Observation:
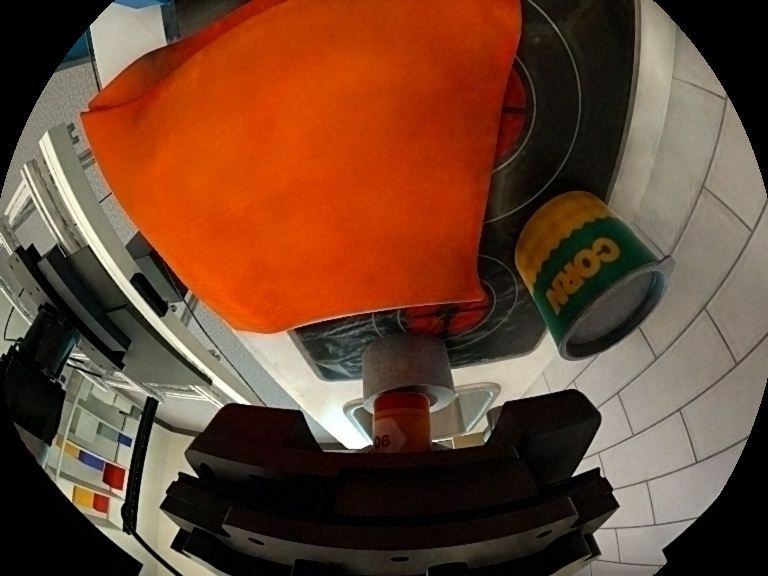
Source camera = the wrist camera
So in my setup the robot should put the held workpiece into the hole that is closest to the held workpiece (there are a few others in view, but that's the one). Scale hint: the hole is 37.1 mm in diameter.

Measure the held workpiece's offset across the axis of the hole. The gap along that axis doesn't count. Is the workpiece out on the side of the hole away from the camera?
No
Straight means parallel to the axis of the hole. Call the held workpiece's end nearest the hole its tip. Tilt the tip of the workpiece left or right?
Left
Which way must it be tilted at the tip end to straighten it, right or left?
left
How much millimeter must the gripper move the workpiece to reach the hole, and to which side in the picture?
5.2 mm to the right
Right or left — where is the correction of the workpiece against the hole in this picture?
Right
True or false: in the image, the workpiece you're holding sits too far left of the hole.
True
